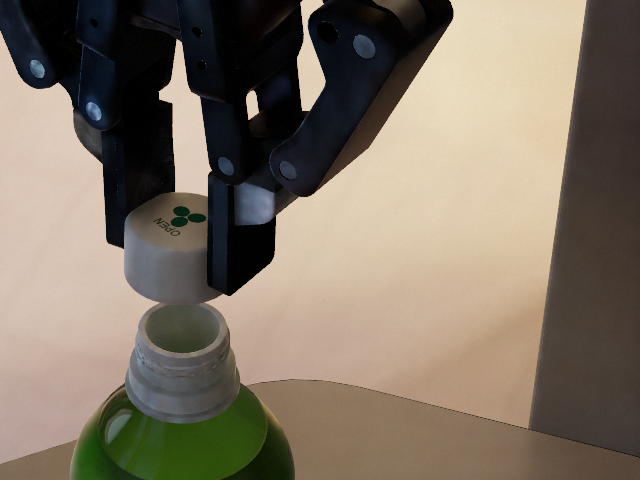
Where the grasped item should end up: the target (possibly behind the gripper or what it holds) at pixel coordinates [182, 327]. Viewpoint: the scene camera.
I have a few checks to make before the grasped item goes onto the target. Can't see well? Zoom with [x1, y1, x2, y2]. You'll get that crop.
[60, 180, 310, 430]
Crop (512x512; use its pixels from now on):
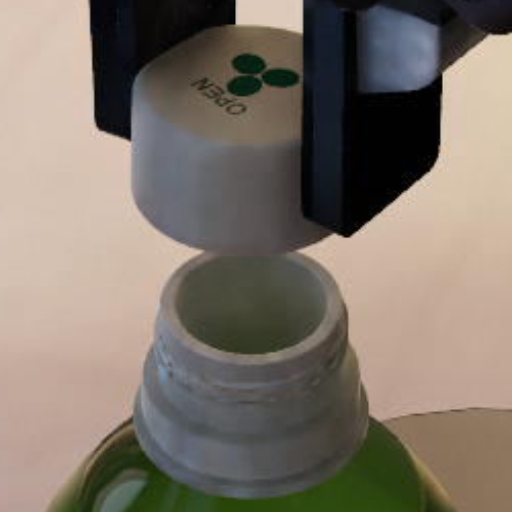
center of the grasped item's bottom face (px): (245, 193)
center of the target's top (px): (251, 301)
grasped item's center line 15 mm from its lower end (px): (248, 98)
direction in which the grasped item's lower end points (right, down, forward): [-0.06, 0.82, 0.56]
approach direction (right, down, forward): [-0.04, 0.77, 0.64]
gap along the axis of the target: 27 mm
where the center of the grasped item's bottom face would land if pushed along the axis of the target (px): (245, 347)

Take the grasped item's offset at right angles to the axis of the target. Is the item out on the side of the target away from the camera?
No

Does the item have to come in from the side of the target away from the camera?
No

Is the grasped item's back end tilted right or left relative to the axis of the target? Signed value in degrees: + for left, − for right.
-1

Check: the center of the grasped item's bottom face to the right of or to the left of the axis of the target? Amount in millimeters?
left, 1 mm

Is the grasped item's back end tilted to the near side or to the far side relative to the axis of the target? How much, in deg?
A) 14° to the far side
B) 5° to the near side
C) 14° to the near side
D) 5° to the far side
D
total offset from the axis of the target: 9 mm
